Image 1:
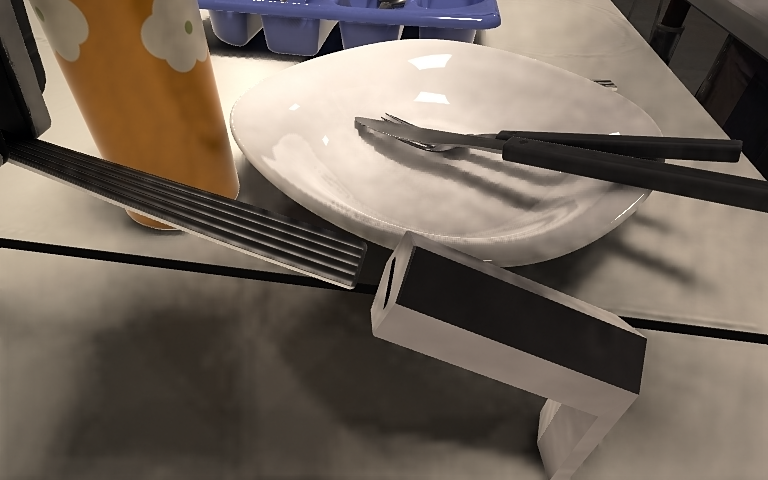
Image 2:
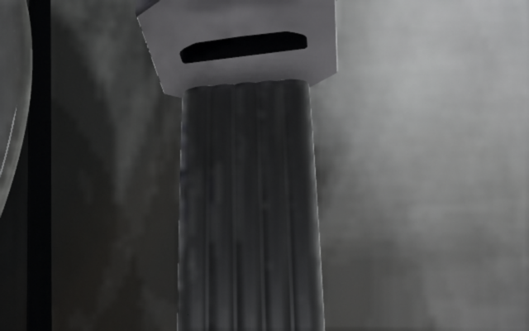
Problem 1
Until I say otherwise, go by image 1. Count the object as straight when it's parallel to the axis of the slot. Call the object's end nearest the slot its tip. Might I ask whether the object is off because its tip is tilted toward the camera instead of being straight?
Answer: Yes
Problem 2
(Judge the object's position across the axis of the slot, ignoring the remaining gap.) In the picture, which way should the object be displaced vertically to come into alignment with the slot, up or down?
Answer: Down
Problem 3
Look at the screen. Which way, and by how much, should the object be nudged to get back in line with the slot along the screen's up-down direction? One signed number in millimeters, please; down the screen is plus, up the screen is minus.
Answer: +0.9 mm
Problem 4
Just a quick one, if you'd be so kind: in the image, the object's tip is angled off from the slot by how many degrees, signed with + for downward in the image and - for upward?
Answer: -3°
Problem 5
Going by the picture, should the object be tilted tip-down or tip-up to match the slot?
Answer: tip-down
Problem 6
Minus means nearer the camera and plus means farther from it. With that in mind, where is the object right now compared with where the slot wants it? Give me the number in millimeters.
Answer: -1.3 mm
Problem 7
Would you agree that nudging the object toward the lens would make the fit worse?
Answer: Yes
